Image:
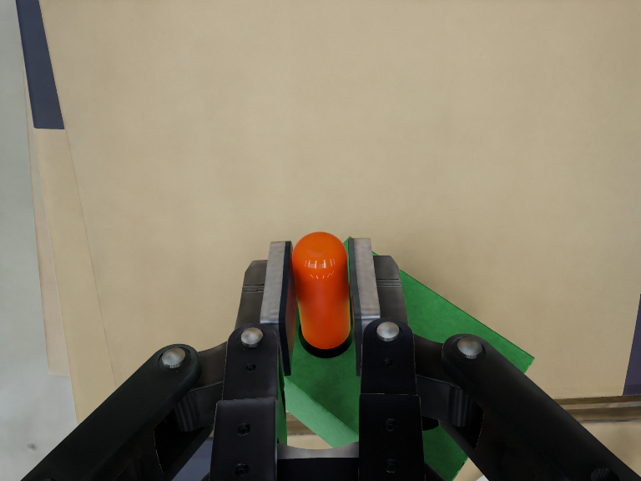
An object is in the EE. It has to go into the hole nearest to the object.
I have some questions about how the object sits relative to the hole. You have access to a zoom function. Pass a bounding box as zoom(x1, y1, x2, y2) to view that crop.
zoom(230, 250, 410, 430)
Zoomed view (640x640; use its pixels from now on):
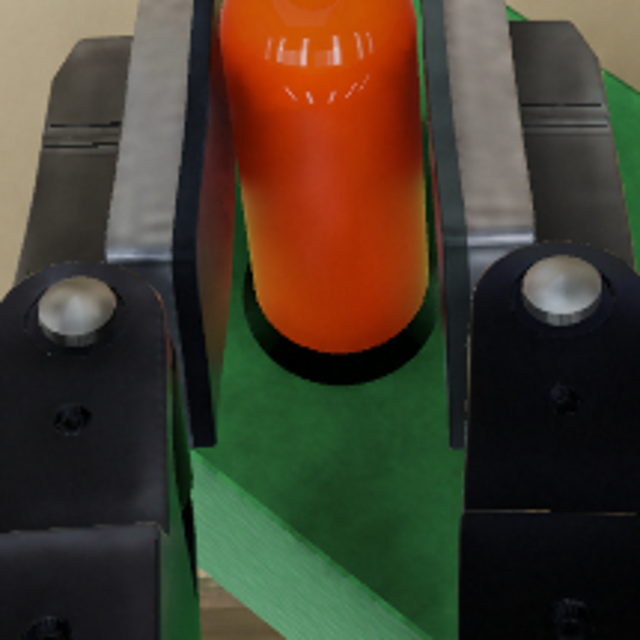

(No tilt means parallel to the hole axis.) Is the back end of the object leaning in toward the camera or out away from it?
away

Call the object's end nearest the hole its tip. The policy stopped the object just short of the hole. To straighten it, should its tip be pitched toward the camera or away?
Its tip should be pitched away from the camera.

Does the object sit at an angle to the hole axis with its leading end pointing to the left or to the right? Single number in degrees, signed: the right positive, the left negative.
+1
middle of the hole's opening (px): (341, 291)
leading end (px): (341, 277)
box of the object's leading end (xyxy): [254, 201, 428, 355]
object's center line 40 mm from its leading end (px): (319, 43)
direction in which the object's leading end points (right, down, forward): [0.05, 0.59, 0.81]
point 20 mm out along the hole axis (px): (337, 200)
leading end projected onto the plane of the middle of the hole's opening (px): (342, 290)
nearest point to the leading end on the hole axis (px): (341, 277)
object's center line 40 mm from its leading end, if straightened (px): (330, 72)
